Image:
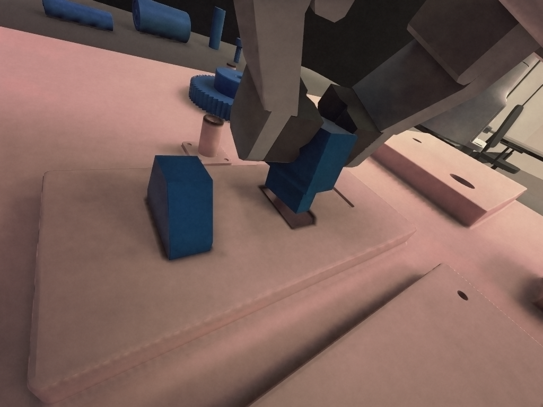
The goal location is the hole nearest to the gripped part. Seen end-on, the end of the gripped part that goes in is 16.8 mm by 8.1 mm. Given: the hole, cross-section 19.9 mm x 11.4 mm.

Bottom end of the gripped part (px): (288, 196)
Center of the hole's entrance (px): (288, 203)
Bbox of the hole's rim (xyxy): [262, 186, 312, 226]
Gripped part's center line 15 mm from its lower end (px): (303, 155)
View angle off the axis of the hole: 56 deg
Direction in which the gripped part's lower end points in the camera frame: [-0.27, 0.80, 0.53]
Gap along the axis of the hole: 3.6 mm
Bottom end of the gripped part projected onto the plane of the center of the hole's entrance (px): (284, 204)
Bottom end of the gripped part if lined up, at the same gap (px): (292, 195)
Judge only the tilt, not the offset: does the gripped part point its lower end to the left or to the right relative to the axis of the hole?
Right
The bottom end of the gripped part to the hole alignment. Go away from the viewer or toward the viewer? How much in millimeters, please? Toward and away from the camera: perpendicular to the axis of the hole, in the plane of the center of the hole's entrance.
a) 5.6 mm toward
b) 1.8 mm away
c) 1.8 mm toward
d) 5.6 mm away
b
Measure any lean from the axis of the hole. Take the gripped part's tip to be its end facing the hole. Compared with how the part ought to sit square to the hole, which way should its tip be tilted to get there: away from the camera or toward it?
Away from the camera
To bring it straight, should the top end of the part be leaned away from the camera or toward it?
Lean it 4 degrees toward the camera.
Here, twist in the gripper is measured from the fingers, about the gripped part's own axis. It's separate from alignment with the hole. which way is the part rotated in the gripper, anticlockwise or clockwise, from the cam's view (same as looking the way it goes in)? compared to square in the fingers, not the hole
anticlockwise
